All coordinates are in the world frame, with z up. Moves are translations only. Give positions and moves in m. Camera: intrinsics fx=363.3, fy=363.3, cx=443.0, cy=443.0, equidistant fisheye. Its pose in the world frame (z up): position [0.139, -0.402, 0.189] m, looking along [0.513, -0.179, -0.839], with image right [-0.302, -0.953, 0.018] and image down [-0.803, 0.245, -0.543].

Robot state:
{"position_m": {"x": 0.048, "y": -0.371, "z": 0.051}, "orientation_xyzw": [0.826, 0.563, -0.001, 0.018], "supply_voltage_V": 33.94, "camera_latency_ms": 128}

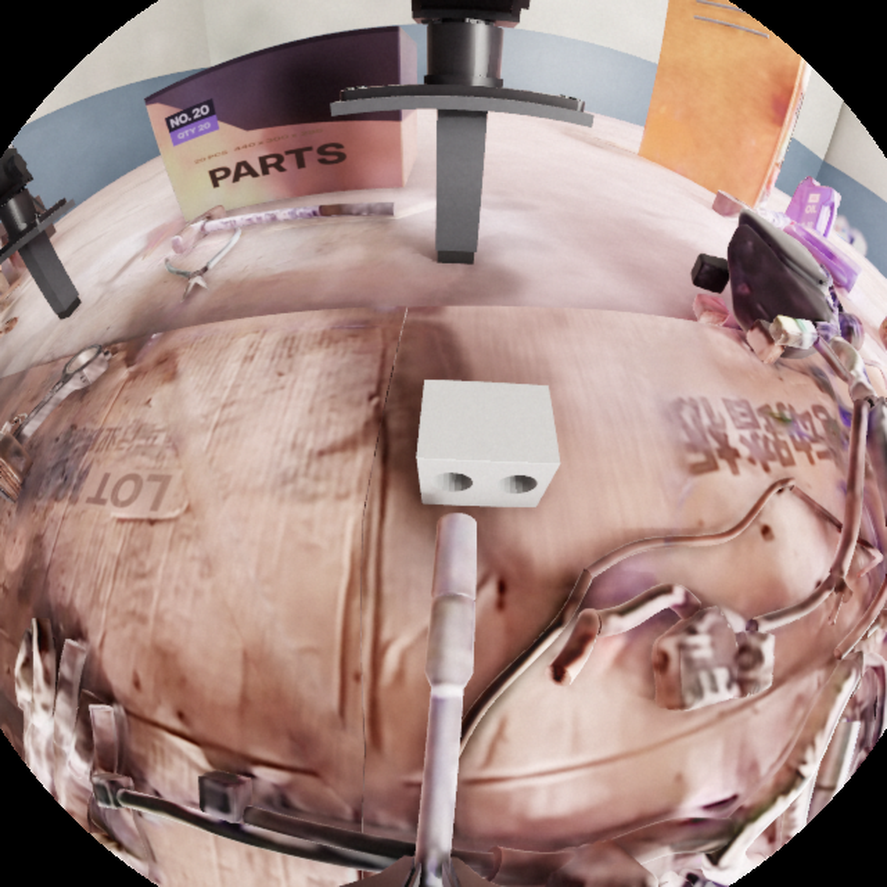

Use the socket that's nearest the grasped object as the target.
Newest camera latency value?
128 ms
